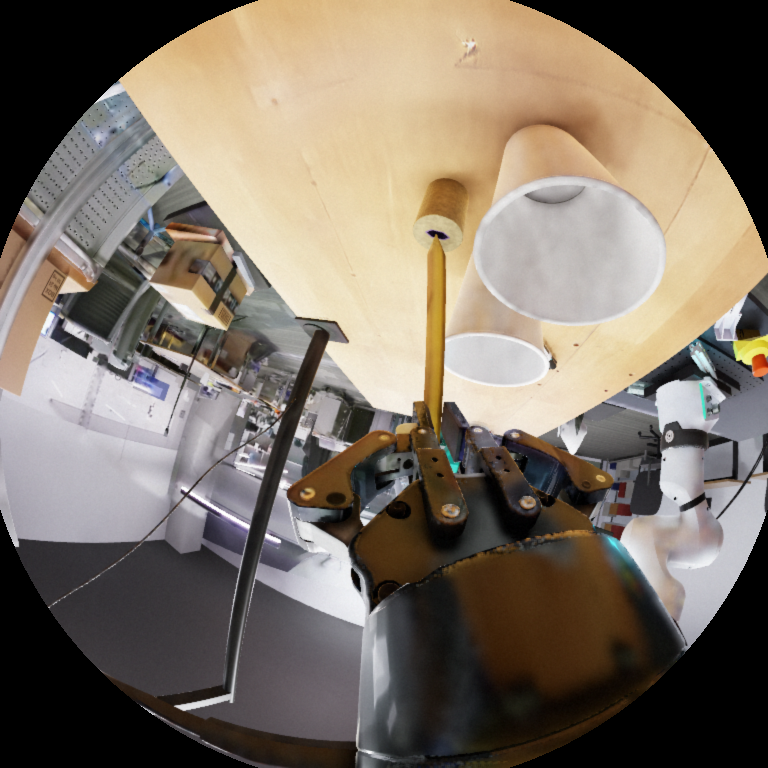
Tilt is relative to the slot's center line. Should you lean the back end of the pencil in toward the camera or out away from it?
toward
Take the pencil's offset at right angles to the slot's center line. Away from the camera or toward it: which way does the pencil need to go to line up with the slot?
away
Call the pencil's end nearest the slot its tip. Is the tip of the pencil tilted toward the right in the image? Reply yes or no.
no
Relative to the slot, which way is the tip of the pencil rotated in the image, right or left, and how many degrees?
Left, 13 degrees
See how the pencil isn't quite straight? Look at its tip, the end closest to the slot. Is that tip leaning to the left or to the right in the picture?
Left
